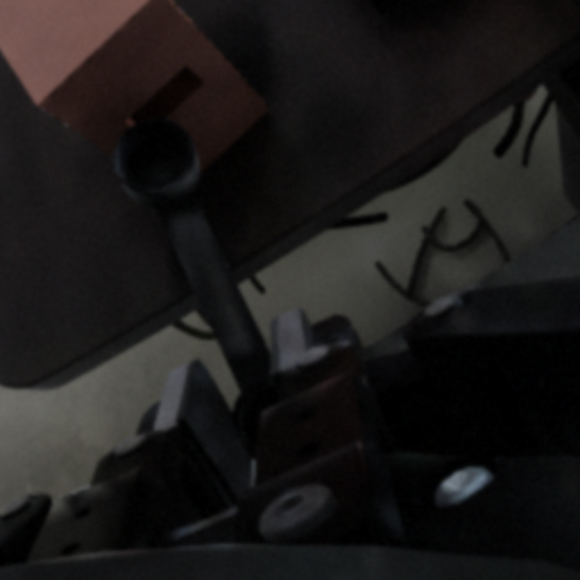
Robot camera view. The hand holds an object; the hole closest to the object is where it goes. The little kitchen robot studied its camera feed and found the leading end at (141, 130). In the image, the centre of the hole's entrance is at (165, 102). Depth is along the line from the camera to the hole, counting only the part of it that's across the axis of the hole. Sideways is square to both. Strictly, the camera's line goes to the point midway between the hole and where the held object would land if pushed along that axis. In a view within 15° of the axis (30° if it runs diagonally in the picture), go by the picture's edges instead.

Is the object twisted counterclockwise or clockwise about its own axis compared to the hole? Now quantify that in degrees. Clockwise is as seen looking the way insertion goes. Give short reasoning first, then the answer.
Across its leading end, its midline runs from (122, 139) to (161, 121)
Matched to the hole, that would run from (124, 142) to (159, 119)
So it's rolled about 17° clockwise
=> Clockwise, 17 deg

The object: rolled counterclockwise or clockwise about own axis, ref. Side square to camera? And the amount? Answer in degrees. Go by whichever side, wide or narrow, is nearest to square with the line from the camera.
Clockwise, 1 deg

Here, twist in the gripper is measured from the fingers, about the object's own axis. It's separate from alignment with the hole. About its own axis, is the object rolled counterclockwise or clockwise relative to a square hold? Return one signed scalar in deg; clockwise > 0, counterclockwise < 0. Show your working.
Across its leading end, its midline runs from (122, 139) to (161, 121)
Square in the fingers, that would run from (123, 141) to (160, 120)
So it's rolled about 9° clockwise
=> 9

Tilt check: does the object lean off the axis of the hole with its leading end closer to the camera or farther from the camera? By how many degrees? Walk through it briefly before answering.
If it were straight, the object would be seen about 55° from end-on
It's seen about 60° from end-on
Its tail end leans 60 - 55 = 5° farther from the camera, so its leading end points closer to the camera
=> Closer, 5 deg

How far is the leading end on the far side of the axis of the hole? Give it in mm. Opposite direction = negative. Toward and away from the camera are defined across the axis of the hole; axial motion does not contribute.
-8.1

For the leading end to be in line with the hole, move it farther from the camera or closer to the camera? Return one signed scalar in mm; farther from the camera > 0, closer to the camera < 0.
8.1
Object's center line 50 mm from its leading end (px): (233, 318)

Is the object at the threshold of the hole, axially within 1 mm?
No
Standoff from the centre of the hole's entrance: 8.0 mm
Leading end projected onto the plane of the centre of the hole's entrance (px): (125, 108)
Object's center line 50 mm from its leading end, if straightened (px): (265, 290)
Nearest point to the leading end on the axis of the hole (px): (182, 123)
